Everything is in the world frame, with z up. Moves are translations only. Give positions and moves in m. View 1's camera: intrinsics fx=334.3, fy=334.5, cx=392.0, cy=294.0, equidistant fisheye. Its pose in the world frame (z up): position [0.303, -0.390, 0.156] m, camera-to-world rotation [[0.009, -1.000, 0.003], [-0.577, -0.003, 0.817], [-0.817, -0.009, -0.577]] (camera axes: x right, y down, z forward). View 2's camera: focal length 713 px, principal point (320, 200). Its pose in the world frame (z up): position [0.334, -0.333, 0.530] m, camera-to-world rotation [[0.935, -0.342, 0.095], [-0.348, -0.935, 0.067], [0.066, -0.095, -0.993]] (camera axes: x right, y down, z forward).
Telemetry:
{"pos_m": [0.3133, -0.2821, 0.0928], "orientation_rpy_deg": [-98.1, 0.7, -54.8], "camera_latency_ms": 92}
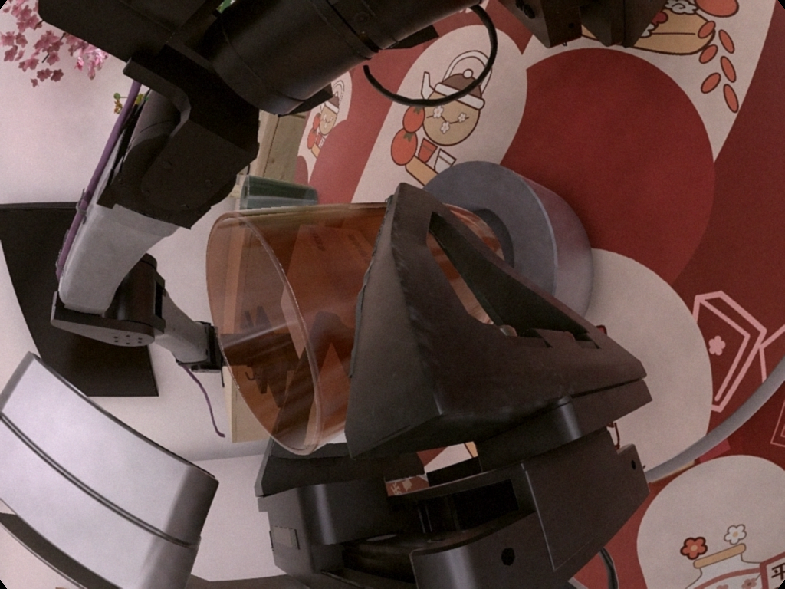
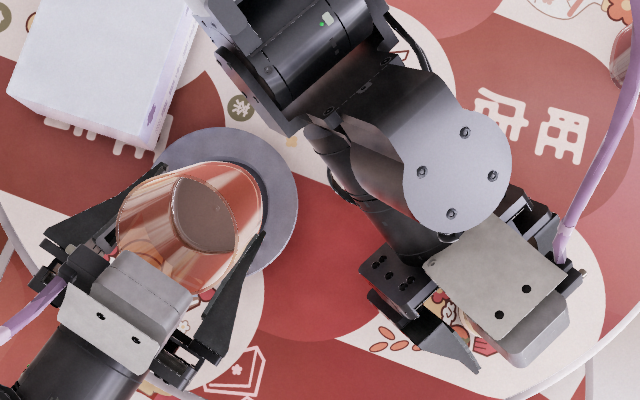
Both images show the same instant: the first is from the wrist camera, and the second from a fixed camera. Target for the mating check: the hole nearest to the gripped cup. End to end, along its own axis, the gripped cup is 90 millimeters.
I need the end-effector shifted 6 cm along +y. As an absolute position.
[0.3133, -0.2221, 0.0928]
